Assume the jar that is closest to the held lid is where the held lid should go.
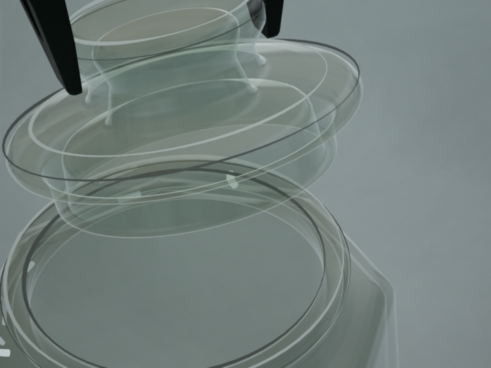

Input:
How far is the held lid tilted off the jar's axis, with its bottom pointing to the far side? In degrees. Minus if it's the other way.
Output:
-19
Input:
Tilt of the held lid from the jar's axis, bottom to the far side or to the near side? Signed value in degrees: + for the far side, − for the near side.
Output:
-19
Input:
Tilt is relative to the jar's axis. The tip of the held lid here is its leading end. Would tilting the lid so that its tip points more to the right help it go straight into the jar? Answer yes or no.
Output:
no
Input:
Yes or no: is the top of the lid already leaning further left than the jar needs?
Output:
yes
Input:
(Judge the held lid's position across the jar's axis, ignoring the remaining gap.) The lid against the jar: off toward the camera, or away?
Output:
away
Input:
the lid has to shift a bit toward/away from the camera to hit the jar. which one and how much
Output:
toward, 9.0 mm
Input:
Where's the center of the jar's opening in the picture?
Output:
(175, 266)
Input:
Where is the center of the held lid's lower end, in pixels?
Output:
(197, 178)
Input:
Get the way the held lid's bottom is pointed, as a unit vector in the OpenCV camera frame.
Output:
[0.20, 0.91, 0.35]
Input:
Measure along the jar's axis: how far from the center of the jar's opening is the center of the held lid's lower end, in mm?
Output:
22.3 mm
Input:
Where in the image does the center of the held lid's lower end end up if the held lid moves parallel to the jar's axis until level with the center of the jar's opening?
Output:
(205, 240)
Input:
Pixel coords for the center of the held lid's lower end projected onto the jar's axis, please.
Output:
(167, 204)
